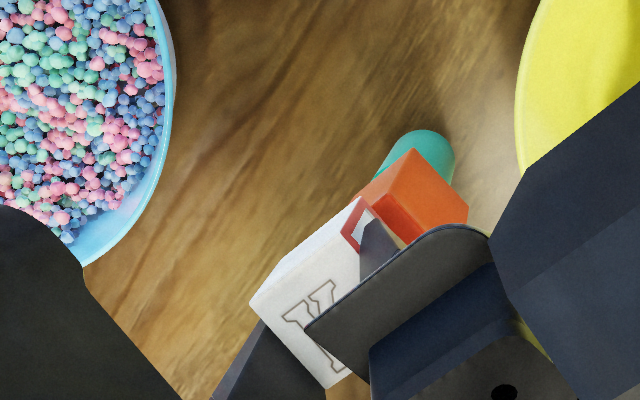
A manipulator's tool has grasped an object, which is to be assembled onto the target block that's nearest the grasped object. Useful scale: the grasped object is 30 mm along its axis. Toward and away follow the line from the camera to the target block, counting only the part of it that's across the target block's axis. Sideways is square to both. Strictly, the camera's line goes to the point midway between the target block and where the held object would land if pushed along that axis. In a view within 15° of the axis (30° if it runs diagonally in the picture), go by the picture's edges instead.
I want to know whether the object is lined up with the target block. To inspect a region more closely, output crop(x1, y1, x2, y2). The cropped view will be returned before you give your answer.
crop(160, 20, 540, 400)
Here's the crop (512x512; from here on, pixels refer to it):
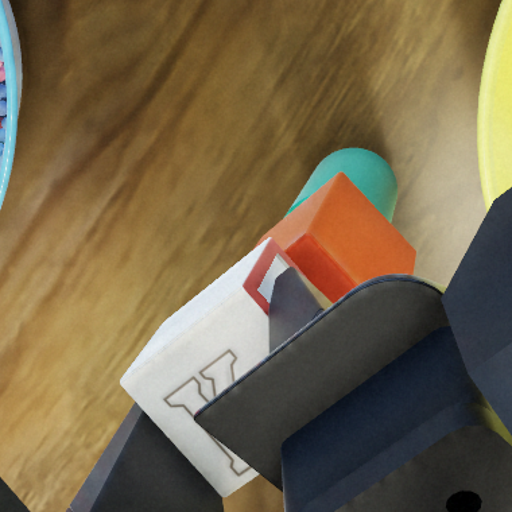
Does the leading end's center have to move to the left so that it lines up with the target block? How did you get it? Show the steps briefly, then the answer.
Leading end at x=261, y=332, target block at x=302, y=327
Gap along the axis ≈ 5.6 mm
Pushed straight on, it lands at x=267, y=322
Its miss has a component of 33.7 px to the left
Scale that way ≈ 4.87 px/mm
Offset = 33.7 / 4.87 = 6.9 mm
So: no
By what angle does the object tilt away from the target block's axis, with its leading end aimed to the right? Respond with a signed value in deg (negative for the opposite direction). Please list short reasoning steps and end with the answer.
Leading end at x=261, y=332
20 mm back along its center line: x=242, y=373
If it were straight, that would be at x=239, y=372
The difference has a component of 2.8 px to the right
At about 5.52 px/mm, that's 2.8 / 5.52 = 0.5 mm
Its back end leans asin(0.5 / 20) = 1° that way, so its leading end points to the left
So: -1
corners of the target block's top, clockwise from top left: x=204, y=316, x=307, y=230, x=405, y=339, x=297, y=419
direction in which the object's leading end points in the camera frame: [0.22, -0.28, 0.93]
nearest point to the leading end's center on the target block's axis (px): x=298, y=337
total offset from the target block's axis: 7.4 mm
